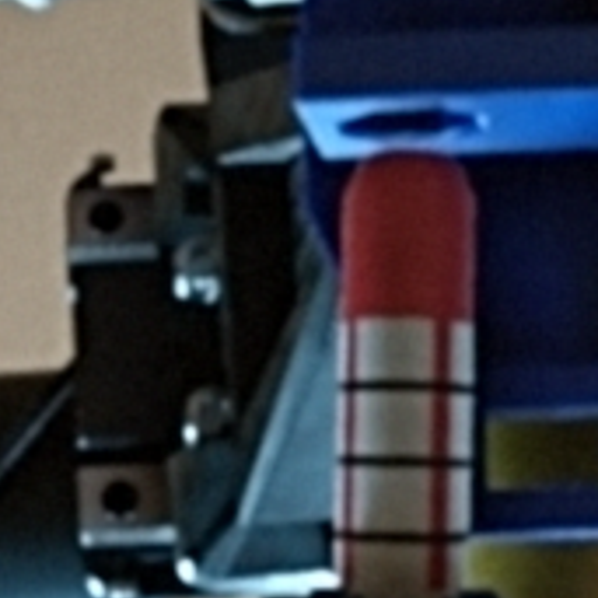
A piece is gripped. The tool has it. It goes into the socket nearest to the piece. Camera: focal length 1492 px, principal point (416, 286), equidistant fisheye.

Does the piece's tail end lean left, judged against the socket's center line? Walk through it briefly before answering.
Leading end at (410, 156)
30 mm back along its center line: (400, 587)
If it were straight, that would be at (428, 587)
The difference has a component of 27.0 px left
At about 14.61 px/mm, that's 27.0 / 14.61 = 1.8 mm
Its tail end leans asin(1.8 / 30) = 3° that way, so its leading end points right
Answer: yes

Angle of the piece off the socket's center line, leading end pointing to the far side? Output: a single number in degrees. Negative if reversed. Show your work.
If it were straight, the piece would be seen about 78° from end-on
It's seen about 77° from end-on
Its tail end leans 78 - 77 = 1° to the near side, so its leading end points to the far side
Answer: 1

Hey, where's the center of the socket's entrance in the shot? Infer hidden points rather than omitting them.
(411, 125)

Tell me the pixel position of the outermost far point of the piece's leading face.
(410, 168)

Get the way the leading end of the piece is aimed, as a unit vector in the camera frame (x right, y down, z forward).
[0.02, -0.99, 0.13]

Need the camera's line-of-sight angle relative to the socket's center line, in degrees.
77°

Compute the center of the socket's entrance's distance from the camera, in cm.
10.9 cm

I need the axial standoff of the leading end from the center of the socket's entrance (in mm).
2.9 mm

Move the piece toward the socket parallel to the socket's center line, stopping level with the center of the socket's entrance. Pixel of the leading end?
(408, 116)
